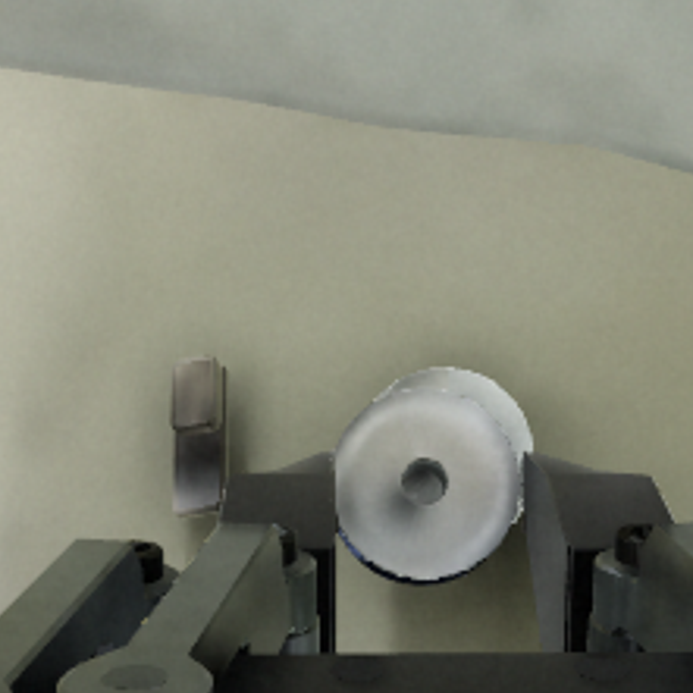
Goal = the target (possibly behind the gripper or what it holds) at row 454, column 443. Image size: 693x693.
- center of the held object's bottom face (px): [421, 493]

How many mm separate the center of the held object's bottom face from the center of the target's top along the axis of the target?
Hard to tell from nearly end-on: about 0 to 18 mm. A look from the side would help.
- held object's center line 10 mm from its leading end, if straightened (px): [416, 480]
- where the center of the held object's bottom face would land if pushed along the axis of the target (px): [423, 498]

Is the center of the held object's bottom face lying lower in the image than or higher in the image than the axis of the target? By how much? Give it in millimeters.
lower, 6.3 mm

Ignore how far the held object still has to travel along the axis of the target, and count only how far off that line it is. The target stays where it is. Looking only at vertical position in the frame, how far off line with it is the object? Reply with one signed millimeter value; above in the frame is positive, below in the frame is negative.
-6.3 mm

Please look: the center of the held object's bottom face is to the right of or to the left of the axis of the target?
left

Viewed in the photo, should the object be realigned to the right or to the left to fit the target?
Right

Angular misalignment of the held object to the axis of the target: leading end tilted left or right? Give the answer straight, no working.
left

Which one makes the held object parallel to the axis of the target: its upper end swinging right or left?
left
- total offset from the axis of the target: 6.9 mm
